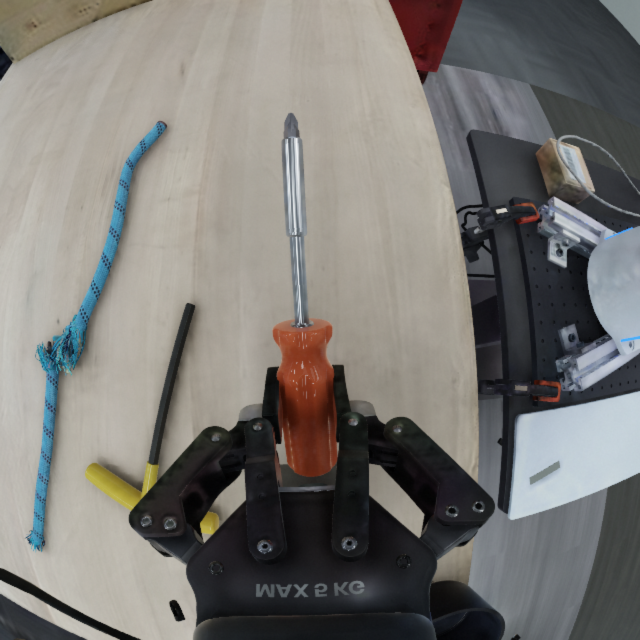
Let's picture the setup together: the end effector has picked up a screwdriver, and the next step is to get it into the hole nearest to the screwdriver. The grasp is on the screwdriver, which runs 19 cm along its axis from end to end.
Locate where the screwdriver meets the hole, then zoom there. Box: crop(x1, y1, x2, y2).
crop(180, 250, 470, 540)
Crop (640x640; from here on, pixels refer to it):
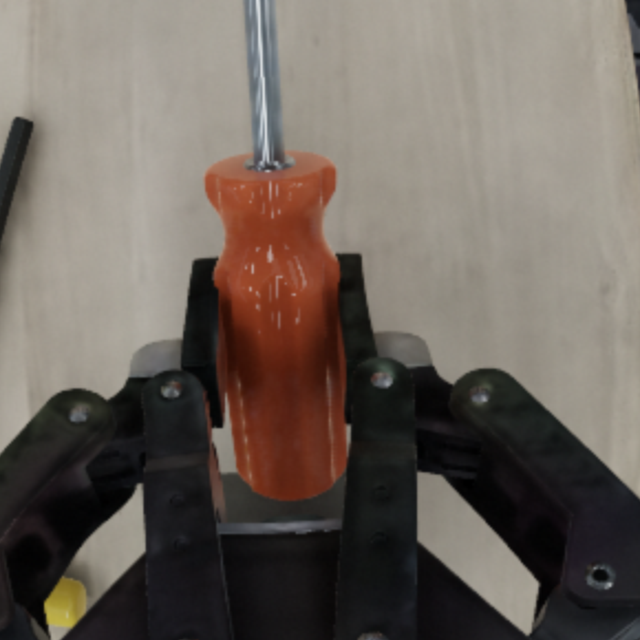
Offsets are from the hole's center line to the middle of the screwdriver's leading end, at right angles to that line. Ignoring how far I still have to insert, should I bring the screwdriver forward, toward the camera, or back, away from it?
I should bring it forward.
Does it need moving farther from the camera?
No.
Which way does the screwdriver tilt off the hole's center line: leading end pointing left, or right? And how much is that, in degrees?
1° left
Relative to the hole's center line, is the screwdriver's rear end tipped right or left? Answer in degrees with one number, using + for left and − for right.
-1
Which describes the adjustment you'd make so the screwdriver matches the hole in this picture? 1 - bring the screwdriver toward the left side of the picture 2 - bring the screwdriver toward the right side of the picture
1
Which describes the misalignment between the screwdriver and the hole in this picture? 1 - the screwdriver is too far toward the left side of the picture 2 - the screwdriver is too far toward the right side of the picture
2
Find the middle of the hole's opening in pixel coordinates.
(293,552)
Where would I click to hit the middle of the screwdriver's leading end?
(292,472)
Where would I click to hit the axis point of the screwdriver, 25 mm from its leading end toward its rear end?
(286,396)
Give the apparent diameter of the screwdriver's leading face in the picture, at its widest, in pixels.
99
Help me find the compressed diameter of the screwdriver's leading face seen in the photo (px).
59
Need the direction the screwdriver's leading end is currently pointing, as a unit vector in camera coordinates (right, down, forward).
[0.05, 0.97, 0.24]
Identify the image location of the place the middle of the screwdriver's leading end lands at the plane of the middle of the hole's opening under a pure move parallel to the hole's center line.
(295,502)
